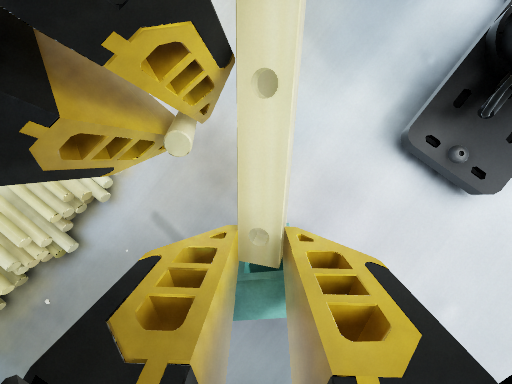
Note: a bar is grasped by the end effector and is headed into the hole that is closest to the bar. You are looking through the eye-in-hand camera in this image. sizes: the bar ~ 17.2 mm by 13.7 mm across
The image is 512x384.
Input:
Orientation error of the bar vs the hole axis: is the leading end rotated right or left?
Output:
left
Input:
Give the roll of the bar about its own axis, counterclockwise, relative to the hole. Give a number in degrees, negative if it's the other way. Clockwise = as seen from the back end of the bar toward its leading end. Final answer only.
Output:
-13
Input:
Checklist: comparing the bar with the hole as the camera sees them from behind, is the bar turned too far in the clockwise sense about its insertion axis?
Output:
Yes
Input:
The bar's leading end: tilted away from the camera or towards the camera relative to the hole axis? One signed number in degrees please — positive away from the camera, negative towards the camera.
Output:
-1
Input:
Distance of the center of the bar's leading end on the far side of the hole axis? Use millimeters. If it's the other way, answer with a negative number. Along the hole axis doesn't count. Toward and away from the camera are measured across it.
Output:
-8.7
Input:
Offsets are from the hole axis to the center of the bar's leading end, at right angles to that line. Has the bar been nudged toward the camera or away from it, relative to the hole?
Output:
Toward it
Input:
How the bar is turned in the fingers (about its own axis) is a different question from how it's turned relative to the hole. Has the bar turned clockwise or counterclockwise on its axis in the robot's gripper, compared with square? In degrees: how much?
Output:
clockwise, 13 degrees
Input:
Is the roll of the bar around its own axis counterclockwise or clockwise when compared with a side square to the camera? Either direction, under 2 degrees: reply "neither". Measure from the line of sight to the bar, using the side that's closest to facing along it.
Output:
clockwise
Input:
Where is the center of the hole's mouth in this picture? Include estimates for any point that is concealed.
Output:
x=264, y=259
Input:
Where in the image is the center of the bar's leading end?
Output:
x=261, y=254
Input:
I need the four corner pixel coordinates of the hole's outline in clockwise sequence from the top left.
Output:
x=246, y=250, x=283, y=247, x=285, y=270, x=243, y=273
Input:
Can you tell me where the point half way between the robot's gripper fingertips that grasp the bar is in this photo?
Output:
x=260, y=234
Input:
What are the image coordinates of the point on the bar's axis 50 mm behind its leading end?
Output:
x=266, y=136
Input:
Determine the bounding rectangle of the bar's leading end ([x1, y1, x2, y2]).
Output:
[237, 241, 284, 269]
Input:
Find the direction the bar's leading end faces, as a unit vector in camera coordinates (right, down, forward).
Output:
[-0.02, 0.91, 0.41]
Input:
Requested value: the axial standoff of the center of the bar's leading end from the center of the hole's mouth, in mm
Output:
10.9 mm
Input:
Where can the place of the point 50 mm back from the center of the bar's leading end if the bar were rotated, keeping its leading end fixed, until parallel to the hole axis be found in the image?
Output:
x=243, y=138
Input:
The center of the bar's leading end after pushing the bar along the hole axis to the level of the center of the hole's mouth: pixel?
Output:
x=264, y=273
